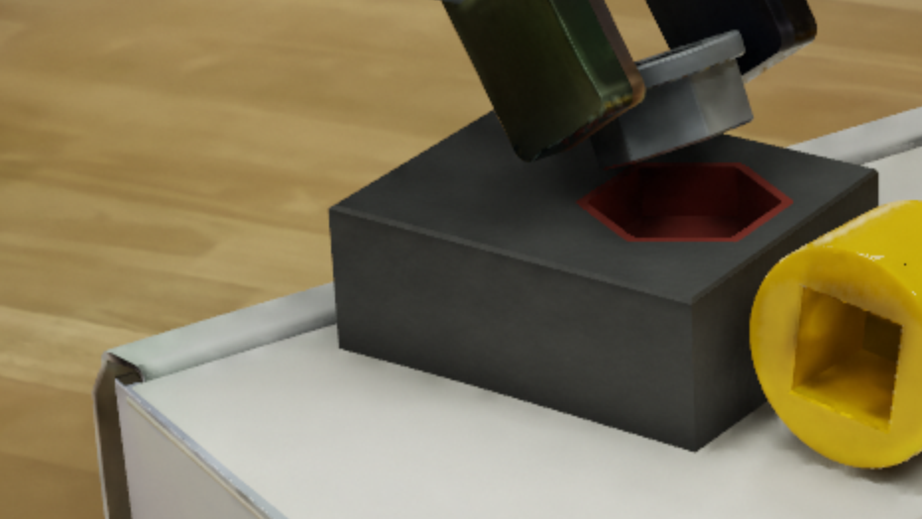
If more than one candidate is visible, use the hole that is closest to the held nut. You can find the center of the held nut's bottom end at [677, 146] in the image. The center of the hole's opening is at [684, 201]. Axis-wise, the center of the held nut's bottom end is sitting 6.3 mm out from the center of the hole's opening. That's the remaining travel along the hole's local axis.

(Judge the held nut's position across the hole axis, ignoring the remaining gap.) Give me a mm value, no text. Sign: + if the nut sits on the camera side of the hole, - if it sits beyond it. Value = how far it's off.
-3.6

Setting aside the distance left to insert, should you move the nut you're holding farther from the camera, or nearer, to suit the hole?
Nearer

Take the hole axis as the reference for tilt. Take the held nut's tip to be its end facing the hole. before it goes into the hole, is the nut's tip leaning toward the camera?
yes

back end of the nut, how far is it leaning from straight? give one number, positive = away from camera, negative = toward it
+21°

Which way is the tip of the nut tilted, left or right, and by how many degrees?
Right, 17 degrees

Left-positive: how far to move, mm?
-0.7 mm
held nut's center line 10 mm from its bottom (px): [653, 72]
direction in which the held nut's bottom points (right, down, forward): [0.32, 0.94, 0.07]
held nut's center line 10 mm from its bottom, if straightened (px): [675, 74]
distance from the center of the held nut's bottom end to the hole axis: 3.7 mm
